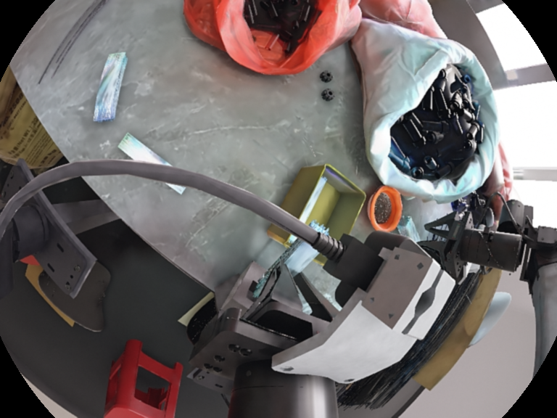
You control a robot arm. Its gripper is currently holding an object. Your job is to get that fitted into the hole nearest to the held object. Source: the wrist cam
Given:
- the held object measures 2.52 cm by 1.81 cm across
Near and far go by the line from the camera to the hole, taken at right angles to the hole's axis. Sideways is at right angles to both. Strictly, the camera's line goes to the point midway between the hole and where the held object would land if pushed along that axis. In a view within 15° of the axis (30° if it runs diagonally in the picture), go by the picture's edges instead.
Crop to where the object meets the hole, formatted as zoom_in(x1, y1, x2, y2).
zoom_in(210, 230, 320, 340)
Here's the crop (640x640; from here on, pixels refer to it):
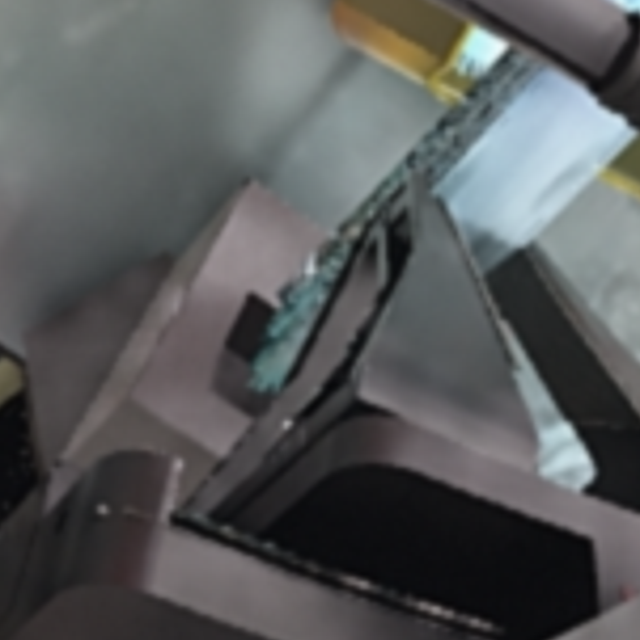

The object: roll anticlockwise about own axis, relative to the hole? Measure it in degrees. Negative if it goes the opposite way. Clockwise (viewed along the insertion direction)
2

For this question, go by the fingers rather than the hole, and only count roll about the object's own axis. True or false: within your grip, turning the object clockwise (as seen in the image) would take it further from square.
True

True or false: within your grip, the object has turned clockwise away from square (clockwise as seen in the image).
True

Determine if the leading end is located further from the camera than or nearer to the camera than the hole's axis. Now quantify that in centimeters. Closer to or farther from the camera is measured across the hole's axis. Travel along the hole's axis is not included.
Further, 0.2 cm

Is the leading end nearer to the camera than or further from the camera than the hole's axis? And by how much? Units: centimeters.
Further, 0.2 cm

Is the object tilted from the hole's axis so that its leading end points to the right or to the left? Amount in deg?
Right, 1°

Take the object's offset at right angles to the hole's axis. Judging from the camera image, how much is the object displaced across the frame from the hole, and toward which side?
2 mm toward the right

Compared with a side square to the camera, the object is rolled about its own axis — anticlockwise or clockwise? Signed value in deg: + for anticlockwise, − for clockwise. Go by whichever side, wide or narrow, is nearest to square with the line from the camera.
18

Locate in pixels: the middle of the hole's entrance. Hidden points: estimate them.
[273, 366]

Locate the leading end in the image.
[297, 362]

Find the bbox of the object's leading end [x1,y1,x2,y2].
[244, 294, 342, 432]

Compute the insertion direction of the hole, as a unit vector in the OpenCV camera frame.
[-0.57, 0.73, 0.39]

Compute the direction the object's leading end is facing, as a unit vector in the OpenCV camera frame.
[-0.55, 0.73, 0.41]

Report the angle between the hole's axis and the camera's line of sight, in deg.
46°

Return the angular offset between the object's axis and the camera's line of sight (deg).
46°

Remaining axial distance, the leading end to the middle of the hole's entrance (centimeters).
0.3 cm

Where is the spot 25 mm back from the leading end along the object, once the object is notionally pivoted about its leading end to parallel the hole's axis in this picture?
[374, 289]

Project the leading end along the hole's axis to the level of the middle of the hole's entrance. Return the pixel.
[289, 370]
